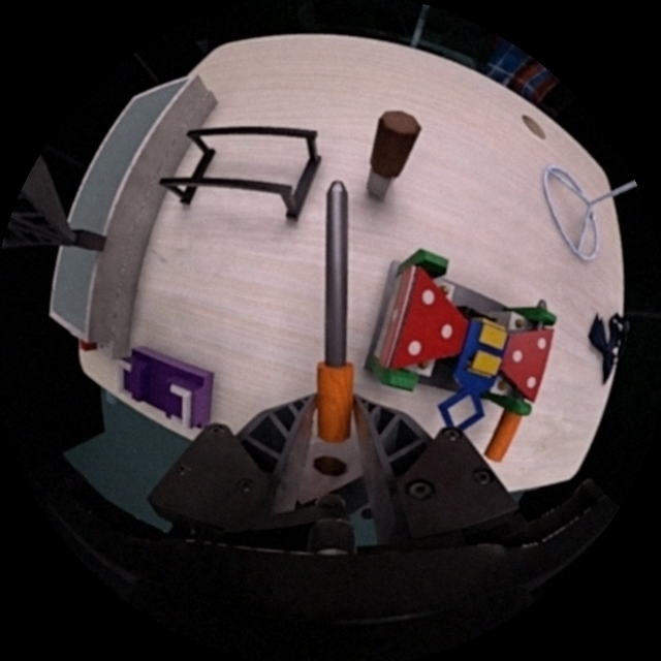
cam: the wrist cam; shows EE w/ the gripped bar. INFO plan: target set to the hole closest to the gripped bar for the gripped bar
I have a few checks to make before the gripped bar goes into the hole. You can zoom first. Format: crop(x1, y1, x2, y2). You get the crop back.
crop(250, 340, 430, 520)
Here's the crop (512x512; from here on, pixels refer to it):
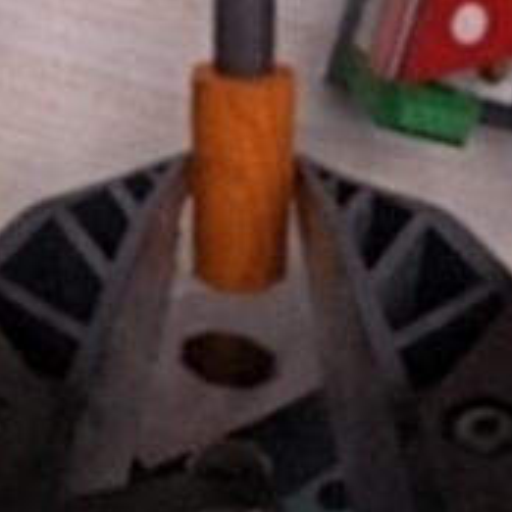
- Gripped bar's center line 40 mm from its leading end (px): [243, 63]
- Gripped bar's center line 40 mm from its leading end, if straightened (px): [286, 62]
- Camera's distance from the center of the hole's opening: 13.5 cm
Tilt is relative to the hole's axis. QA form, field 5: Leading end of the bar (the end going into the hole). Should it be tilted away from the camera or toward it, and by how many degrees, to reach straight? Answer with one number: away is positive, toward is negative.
-7°
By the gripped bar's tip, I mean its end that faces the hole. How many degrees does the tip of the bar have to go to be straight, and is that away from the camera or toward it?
7°, toward the camera
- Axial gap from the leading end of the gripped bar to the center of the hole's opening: 19.4 mm
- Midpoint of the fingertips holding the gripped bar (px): [242, 163]
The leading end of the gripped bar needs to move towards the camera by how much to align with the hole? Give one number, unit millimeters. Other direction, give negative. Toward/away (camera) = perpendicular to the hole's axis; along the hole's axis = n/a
2.3
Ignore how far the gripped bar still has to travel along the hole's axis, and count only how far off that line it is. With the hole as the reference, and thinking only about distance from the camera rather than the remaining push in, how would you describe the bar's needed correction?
Closer to the camera
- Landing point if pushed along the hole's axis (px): [219, 349]
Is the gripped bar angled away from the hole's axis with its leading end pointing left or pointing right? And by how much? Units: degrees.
Right, 10 degrees
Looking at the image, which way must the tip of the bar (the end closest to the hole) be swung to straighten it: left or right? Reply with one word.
left
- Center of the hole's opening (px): [228, 358]
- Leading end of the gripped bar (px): [239, 268]
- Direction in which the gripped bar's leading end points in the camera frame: [-0.01, 0.99, 0.16]
